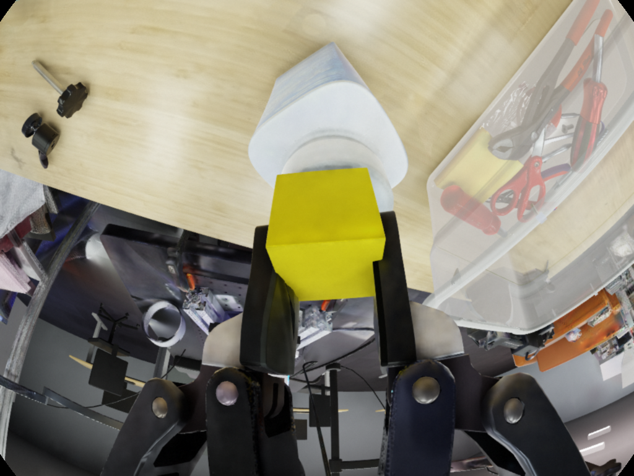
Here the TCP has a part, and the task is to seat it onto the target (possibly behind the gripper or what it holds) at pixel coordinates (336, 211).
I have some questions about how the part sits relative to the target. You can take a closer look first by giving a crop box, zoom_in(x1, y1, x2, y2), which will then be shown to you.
zoom_in(180, 60, 480, 360)
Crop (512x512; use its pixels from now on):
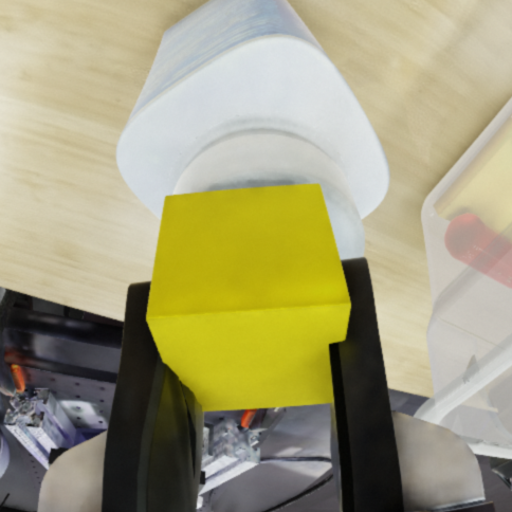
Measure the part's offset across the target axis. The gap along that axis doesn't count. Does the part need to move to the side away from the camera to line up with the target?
Yes
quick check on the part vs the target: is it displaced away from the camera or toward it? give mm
toward the camera, 7.5 mm
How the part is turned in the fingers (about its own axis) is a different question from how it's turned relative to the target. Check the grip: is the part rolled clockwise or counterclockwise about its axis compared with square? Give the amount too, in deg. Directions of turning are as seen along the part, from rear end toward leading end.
Clockwise, 5.6°
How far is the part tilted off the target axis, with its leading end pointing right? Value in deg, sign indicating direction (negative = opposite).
0.0
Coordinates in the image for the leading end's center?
(247, 245)
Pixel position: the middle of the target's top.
(267, 259)
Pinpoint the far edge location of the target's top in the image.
(270, 322)
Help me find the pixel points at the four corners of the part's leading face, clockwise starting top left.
(164, 194), (320, 181), (315, 288), (189, 297)
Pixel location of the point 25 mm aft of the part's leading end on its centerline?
(253, 365)
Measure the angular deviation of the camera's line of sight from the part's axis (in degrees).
42.2°
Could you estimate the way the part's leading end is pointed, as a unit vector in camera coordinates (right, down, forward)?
[-0.01, -0.76, 0.65]
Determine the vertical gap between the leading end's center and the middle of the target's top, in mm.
4.1 mm
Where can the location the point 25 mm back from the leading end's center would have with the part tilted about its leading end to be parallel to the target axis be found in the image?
(253, 365)
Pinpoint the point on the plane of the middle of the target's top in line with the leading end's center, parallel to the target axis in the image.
(247, 230)
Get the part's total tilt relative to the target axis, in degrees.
0.5°
